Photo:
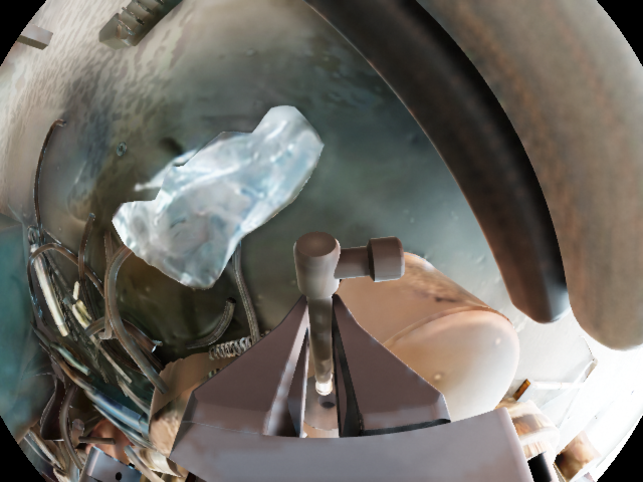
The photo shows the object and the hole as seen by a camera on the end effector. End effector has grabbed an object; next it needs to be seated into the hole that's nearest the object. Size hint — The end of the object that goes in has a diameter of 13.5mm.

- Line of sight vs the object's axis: 17 degrees
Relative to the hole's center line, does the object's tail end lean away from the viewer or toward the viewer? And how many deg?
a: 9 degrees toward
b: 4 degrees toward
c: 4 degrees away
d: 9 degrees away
a
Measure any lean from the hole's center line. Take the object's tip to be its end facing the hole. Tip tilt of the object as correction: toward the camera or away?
As correction, the tip should be tilted 9° toward the camera.
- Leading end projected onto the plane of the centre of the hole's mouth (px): (324, 399)
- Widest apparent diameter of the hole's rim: 20 px
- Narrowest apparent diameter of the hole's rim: 17 px
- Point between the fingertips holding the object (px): (320, 303)
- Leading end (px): (324, 388)
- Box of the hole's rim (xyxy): [318, 391, 337, 408]
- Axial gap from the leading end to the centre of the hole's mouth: 25.3 mm
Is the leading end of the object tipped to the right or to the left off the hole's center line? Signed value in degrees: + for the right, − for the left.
0
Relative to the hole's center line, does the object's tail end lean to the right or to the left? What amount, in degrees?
0 degrees
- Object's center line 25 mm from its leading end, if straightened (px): (323, 374)
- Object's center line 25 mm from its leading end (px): (323, 378)
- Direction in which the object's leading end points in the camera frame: [0.03, 0.78, 0.63]
